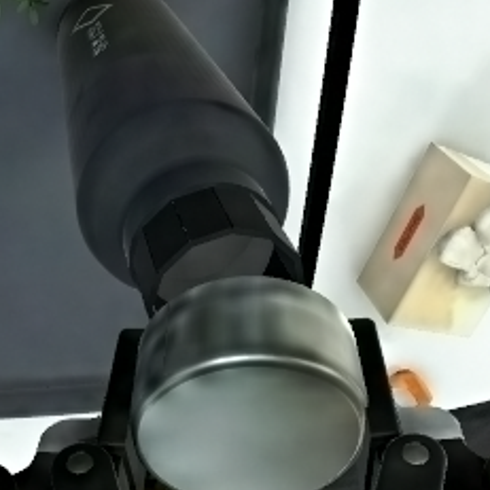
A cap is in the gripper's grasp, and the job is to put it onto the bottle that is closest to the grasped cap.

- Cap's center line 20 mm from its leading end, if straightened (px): (275, 424)
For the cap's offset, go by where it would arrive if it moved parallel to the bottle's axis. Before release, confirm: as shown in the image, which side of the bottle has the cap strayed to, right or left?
Left
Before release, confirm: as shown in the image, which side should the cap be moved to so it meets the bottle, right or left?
Right
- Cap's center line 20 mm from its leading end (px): (250, 428)
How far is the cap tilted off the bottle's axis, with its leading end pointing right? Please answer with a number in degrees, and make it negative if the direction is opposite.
14.2
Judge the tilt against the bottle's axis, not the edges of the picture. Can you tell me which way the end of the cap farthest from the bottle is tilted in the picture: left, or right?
Left
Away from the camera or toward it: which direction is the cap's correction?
Away from the camera.
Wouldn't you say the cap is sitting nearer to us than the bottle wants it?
Yes
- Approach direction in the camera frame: [-0.26, -0.47, 0.84]
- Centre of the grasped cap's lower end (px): (247, 362)
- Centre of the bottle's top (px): (227, 299)
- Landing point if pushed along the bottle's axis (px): (216, 291)
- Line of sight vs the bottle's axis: 39.9 degrees
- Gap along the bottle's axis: 28.4 mm
